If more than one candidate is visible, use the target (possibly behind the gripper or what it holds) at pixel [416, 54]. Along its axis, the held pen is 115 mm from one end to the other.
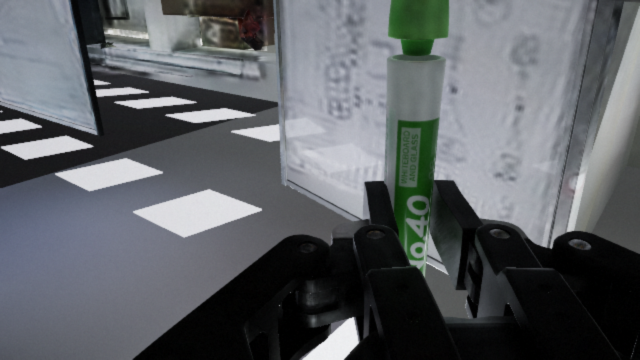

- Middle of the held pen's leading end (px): [416, 57]
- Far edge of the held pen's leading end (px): [416, 53]
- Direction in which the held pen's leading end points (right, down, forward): [-0.02, -0.92, -0.39]
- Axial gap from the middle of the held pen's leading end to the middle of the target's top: 0.4 mm
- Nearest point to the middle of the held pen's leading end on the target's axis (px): [416, 55]
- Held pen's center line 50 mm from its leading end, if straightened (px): [407, 200]
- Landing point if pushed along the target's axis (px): [416, 55]

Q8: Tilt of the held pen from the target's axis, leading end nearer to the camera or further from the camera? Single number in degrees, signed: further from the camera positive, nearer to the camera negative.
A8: 0

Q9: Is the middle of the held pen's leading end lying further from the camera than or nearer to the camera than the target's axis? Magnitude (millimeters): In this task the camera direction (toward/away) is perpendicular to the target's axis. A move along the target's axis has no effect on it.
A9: Hard to tell from this view: somewhere between 5.0 mm nearer and 5.0 mm further. A closer look or another angle would help.
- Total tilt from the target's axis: 0 degrees
